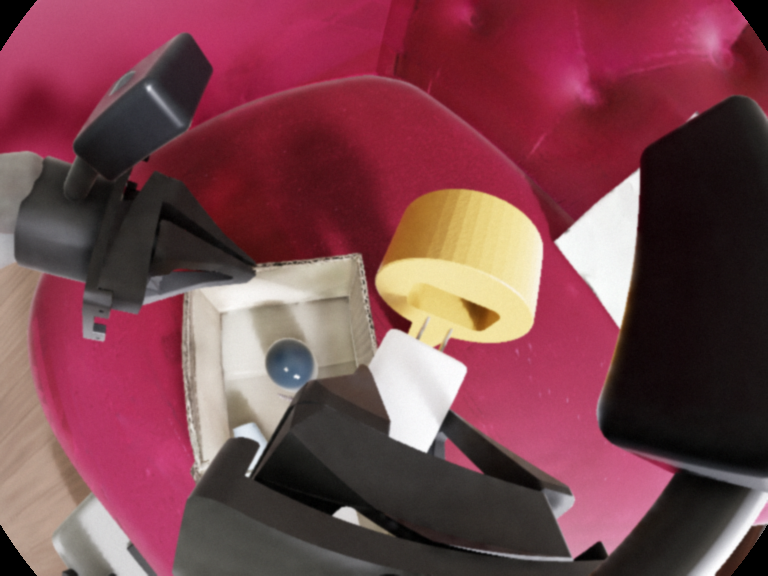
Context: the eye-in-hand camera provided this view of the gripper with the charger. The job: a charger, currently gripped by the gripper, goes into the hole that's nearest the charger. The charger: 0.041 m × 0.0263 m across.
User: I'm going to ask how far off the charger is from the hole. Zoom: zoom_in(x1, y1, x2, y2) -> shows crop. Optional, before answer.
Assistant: zoom_in(370, 240, 580, 450)
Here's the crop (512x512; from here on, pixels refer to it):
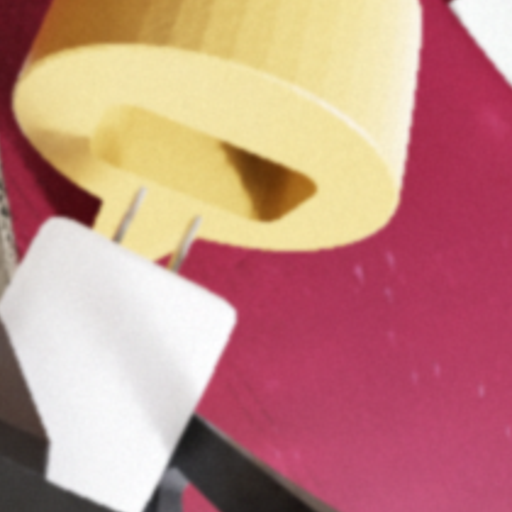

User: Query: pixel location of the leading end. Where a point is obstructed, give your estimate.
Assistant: [169, 204]

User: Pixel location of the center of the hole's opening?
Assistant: [199, 168]

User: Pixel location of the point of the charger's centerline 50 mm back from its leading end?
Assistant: [54, 428]

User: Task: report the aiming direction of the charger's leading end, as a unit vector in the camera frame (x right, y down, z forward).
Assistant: [0.47, -0.82, 0.34]

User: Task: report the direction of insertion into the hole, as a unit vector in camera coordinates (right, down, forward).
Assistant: [0.36, -0.84, 0.41]

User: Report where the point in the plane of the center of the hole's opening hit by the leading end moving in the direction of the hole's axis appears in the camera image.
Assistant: [182, 162]

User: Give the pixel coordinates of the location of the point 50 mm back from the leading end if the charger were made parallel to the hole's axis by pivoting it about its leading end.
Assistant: [85, 441]

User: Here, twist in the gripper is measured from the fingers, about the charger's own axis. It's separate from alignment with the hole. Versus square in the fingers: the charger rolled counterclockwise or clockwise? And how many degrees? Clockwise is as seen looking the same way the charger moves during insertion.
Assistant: Counterclockwise, 12°

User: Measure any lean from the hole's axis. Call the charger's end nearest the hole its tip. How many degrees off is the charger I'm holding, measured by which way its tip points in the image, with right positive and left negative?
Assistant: 7°

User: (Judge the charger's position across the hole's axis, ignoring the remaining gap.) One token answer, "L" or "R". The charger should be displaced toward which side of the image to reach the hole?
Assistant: R

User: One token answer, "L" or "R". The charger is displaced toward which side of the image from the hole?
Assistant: L

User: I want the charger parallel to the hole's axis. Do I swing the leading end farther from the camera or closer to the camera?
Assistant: Farther

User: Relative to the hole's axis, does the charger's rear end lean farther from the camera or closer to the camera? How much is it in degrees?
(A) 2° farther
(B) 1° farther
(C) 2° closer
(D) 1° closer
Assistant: A

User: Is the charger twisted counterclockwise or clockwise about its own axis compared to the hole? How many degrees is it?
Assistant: 0°

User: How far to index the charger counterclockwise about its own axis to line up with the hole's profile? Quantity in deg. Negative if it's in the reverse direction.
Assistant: 0
